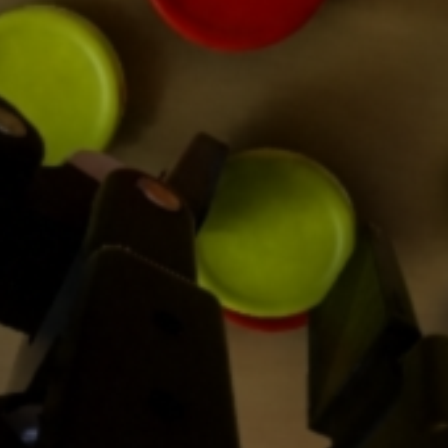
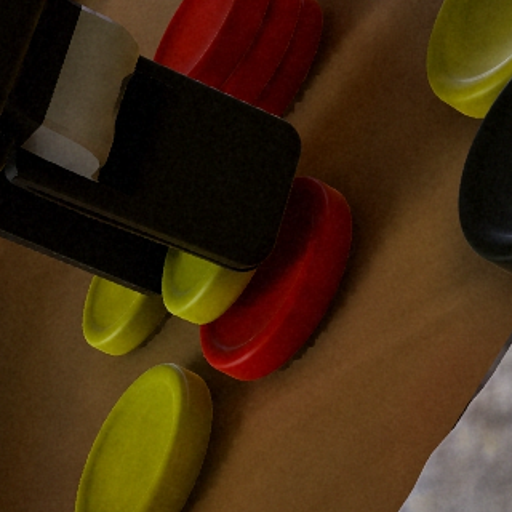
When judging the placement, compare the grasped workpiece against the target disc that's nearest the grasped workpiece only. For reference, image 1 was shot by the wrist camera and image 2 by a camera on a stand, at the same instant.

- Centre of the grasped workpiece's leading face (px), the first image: (269, 229)
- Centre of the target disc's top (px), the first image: (277, 263)
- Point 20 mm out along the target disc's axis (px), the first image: (288, 313)
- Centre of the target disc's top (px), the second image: (257, 269)
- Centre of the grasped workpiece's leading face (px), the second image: (240, 228)
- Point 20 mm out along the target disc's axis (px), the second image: (144, 207)
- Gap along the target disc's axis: 2.5 mm
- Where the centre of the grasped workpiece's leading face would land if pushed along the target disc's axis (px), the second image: (254, 236)
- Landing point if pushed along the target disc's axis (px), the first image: (268, 224)
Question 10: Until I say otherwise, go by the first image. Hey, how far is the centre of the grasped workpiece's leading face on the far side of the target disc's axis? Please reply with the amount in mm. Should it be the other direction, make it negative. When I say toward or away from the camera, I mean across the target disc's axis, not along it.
-8.4
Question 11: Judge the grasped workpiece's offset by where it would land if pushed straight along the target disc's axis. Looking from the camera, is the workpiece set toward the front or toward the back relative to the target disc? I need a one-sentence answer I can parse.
It is set toward the front.
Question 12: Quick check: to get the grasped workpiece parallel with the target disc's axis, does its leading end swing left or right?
Left
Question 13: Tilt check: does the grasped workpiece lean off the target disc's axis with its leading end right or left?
Right
